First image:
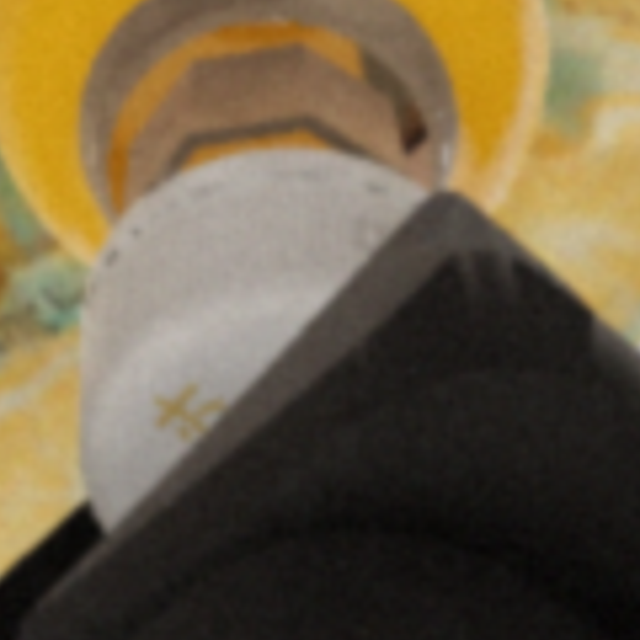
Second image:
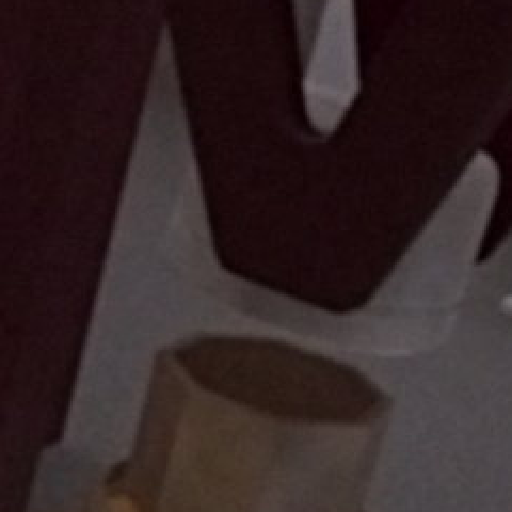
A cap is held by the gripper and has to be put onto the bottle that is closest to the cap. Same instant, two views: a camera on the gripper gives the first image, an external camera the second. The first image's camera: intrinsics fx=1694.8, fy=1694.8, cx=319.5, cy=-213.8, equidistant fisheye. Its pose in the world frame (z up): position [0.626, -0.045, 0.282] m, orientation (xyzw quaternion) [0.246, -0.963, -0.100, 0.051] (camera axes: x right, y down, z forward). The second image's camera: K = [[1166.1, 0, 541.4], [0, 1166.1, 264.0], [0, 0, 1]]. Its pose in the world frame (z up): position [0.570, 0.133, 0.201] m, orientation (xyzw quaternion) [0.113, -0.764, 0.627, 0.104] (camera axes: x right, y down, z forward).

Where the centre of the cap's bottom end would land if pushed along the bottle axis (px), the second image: x=285, y=378
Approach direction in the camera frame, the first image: [-0.05, -0.22, 0.97]
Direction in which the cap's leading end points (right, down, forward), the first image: [-0.07, -0.27, 0.96]
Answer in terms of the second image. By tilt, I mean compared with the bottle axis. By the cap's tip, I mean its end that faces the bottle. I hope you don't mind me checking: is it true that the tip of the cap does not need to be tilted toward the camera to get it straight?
No
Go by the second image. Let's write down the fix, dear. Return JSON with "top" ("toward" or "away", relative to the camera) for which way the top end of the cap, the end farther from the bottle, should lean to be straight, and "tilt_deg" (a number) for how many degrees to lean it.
{"top": "away", "tilt_deg": 2.6}
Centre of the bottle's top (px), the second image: x=280, y=376
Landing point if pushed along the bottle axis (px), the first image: x=280, y=256
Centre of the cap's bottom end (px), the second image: x=310, y=288
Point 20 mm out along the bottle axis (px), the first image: x=281, y=382
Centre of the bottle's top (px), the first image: x=274, y=253
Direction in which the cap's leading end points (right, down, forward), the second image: [-0.35, 0.91, 0.23]
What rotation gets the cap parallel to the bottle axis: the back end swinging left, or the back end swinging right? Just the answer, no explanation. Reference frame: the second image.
Left
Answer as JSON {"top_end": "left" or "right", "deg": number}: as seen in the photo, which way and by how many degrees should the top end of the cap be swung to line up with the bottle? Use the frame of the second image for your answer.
{"top_end": "left", "deg": 2.4}
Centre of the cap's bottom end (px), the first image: x=284, y=320
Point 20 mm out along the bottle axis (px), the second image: x=328, y=202
